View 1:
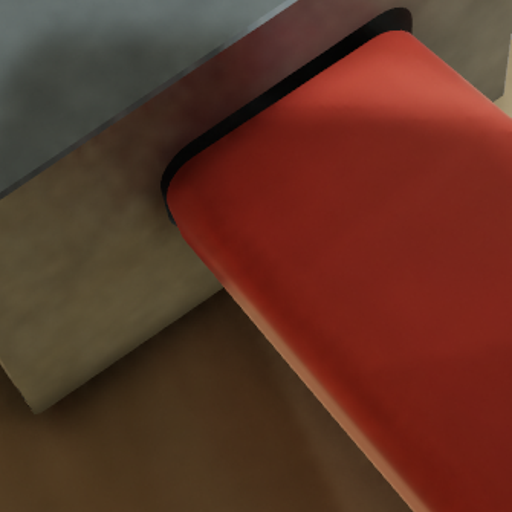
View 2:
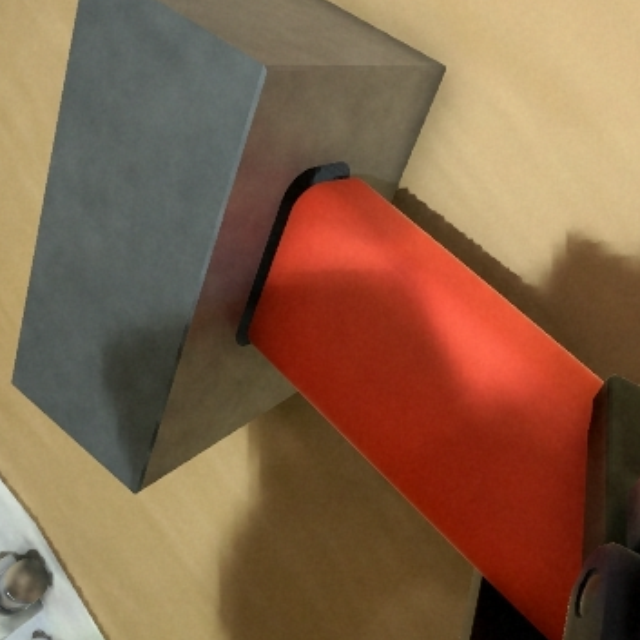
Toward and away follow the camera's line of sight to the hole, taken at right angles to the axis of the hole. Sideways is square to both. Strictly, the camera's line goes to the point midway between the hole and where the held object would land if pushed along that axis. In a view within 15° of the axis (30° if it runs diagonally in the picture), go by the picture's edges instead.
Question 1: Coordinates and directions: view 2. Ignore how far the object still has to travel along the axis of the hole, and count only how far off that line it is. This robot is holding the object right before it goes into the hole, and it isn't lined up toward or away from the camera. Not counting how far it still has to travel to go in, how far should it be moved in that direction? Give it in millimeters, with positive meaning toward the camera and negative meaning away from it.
+1.9 mm
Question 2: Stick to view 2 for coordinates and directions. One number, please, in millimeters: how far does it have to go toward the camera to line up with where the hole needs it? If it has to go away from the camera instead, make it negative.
+1.9 mm
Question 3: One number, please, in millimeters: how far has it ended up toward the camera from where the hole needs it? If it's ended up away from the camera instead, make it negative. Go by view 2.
-1.9 mm
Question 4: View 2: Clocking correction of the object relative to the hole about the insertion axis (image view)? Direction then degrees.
CW 3 deg
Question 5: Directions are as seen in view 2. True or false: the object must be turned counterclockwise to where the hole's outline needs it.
False
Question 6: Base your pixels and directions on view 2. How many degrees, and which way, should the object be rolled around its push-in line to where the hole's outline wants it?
3° clockwise.
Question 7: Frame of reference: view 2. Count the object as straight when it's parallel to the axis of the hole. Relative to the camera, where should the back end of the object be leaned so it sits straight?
Away from the camera
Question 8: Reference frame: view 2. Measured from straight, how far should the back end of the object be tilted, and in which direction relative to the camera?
5°, away from the camera
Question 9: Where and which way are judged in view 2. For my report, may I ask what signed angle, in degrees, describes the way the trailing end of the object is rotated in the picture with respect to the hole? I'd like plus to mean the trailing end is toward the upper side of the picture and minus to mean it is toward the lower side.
-7°
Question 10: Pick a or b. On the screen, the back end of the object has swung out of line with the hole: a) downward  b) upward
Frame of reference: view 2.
a
